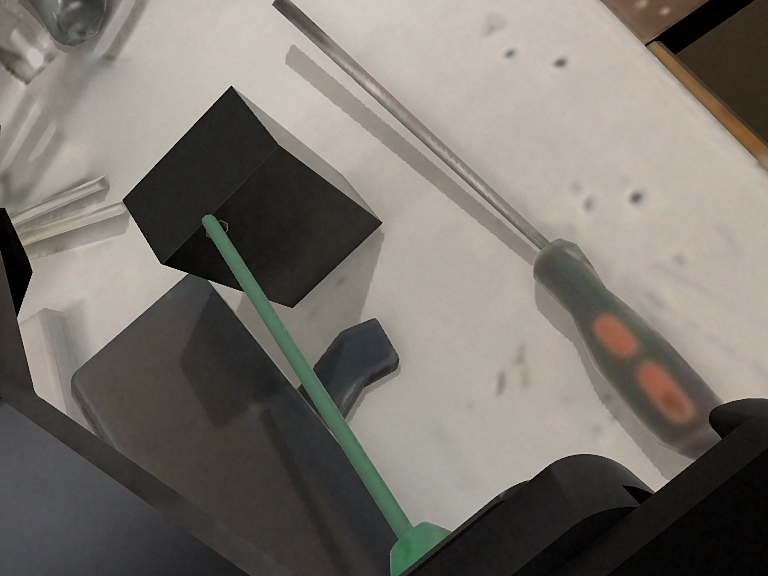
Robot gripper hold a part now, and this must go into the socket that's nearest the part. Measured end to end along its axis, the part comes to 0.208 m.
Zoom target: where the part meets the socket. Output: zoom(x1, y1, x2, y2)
zoom(150, 180, 270, 300)
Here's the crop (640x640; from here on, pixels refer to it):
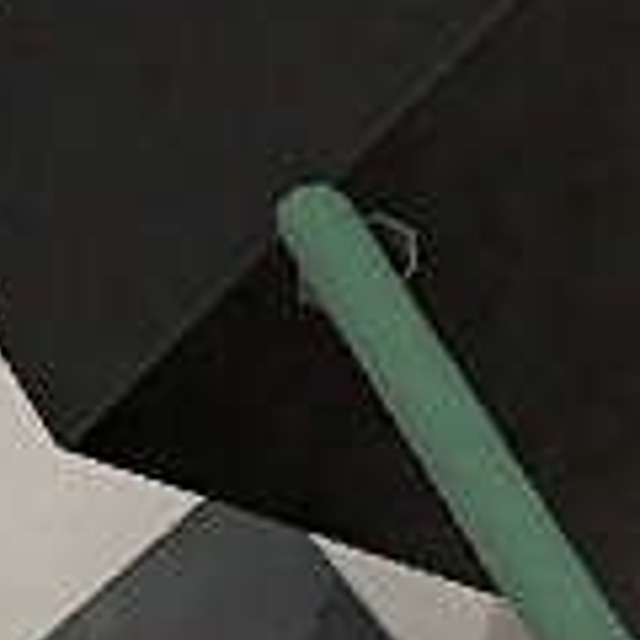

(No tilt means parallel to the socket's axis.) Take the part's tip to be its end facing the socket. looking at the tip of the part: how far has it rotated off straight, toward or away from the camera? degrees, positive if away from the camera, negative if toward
+11°

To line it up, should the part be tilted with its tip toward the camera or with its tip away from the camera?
Tilt it 11° with its tip toward the camera.

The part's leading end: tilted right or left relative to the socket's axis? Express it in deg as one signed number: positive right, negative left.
1

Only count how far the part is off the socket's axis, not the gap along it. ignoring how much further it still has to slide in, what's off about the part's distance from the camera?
it's too close
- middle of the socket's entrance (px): (359, 265)
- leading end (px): (313, 214)
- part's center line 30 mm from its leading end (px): (501, 513)
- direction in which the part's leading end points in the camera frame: [-0.52, -0.64, 0.57]
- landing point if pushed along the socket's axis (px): (298, 191)
